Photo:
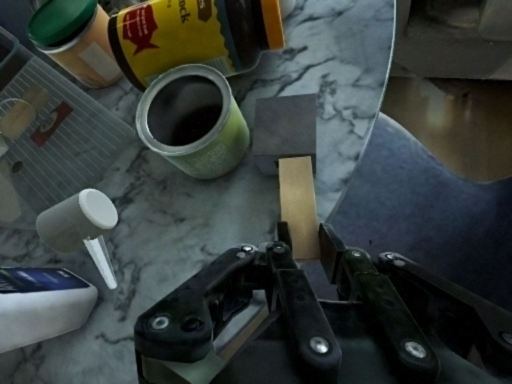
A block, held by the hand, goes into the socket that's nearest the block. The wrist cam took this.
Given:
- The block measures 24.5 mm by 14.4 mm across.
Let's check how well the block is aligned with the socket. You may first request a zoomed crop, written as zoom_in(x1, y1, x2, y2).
zoom_in(210, 150, 390, 330)
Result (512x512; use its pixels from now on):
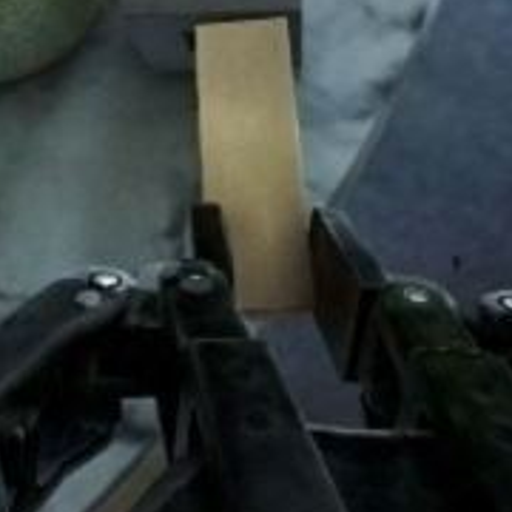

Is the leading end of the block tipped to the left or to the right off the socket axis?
left

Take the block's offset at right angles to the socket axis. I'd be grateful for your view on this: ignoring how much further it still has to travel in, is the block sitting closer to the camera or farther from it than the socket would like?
closer

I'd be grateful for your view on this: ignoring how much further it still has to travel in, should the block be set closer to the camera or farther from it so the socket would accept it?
farther

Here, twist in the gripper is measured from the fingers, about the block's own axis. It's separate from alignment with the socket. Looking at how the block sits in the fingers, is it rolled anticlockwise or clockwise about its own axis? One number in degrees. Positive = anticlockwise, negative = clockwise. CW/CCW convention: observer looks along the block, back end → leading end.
11

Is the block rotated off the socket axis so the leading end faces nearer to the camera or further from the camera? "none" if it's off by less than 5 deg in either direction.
further

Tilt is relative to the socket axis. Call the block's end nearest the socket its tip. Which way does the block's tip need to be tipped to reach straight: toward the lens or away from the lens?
Toward the lens, by 7°.

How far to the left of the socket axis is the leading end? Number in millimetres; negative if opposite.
-3.3

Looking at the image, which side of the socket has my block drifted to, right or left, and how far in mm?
Right, 3.3 mm
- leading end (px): (240, 33)
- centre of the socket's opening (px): (228, 40)
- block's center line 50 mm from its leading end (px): (253, 210)
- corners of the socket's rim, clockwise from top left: (180, 31), (272, 28), (274, 49), (189, 51)
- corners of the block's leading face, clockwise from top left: (193, 24), (286, 16), (285, 42), (198, 50)
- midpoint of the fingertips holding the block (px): (258, 240)
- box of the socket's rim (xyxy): [180, 28, 274, 51]
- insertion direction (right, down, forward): [0.06, -0.96, 0.26]
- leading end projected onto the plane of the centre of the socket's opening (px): (240, 20)
